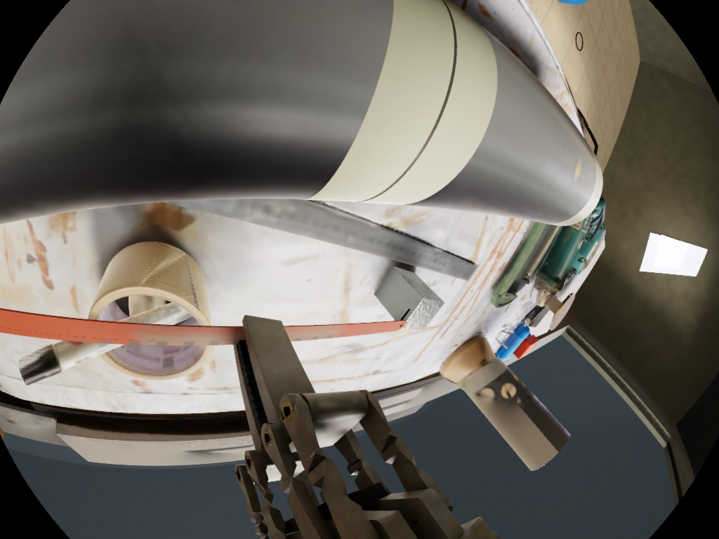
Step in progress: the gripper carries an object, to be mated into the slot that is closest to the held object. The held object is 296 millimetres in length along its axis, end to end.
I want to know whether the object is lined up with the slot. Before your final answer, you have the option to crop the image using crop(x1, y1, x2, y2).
crop(350, 260, 450, 360)
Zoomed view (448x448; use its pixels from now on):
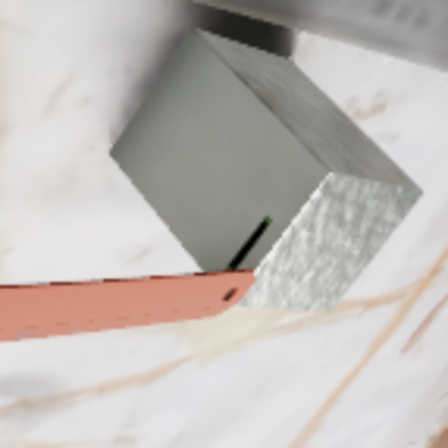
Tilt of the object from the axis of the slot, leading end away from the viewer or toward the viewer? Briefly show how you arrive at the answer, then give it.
If it were straight, the object would be seen about 38° from end-on
It's seen about 30° from end-on
Its tail end leans 38 - 30 = 8° toward the viewer, so its leading end points away from the viewer
Final answer: away
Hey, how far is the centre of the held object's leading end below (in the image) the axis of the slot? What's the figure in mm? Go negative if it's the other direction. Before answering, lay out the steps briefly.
Leading end at x=246, y=290, slot at x=247, y=246
Gap along the axis ≈ 0.5 mm
Pushed straight in, it lands at x=247, y=291
Its miss has a component of 44.0 px toward the bottom of the picture
Scale that way ≈ 4.86 px/mm
Offset = 44.0 / 4.86 = 9.1 mm
Final answer: 9.1
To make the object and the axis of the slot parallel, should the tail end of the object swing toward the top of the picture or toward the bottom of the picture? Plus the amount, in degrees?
up, 5 degrees
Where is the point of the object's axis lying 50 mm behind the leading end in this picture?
x=102, y=305
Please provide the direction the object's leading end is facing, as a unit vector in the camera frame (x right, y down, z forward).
[0.63, 0.12, 0.77]
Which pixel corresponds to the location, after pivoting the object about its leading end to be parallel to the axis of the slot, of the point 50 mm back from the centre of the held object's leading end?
x=71, y=274
